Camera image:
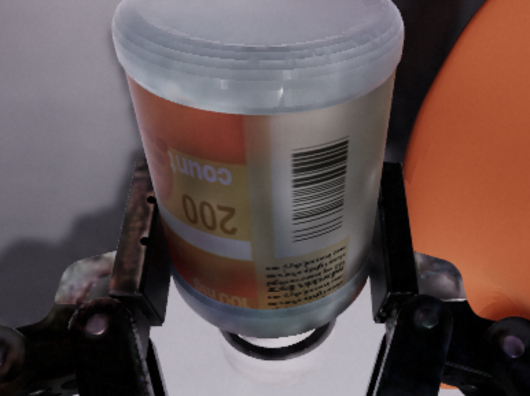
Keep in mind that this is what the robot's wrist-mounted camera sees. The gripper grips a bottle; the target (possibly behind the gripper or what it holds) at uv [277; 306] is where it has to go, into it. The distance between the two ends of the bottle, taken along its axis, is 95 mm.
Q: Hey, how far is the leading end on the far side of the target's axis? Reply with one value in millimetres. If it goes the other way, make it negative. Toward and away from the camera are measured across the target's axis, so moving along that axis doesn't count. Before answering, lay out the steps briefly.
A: Leading end at [276, 305], target at [277, 306]
Gap along the axis ≈ 3.6 mm
Pushed straight in, it lands at [276, 312]
Its miss has a component of 5.4 px toward the camera
Scale that way ≈ 2.54 px/mm
Offset = 5.4 / 2.54 = 2.1 mm
=> -2.1

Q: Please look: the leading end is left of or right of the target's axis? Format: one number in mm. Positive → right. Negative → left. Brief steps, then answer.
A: Leading end at [276, 305], target at [277, 306]
Gap along the axis ≈ 3.6 mm
Pushed straight in, it lands at [276, 312]
Its miss has a component of 1.7 px left
Scale that way ≈ 3.12 px/mm
Offset = 1.7 / 3.12 = 0.5 mm
=> -0.5

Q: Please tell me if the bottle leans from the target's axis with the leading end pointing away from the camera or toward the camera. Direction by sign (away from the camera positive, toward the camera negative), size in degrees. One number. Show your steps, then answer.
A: If it were straight, the bottle would be seen about 37° from end-on
It's seen about 38° from end-on
Its rear end leans 38 - 37 = 1° away from the camera, so its leading end points toward the camera
=> -1

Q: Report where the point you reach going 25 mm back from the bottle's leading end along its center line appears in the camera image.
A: [273, 250]

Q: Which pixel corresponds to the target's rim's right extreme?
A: [333, 303]

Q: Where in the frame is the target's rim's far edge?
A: [276, 264]

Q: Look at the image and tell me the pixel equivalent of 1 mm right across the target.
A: 3.1

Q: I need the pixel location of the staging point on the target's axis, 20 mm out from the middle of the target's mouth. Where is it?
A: [276, 266]

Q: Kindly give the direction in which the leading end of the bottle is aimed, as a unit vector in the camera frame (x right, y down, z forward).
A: [-0.05, 0.75, 0.65]

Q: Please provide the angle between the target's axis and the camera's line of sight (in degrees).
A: 37

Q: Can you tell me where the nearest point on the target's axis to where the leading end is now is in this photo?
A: [277, 299]
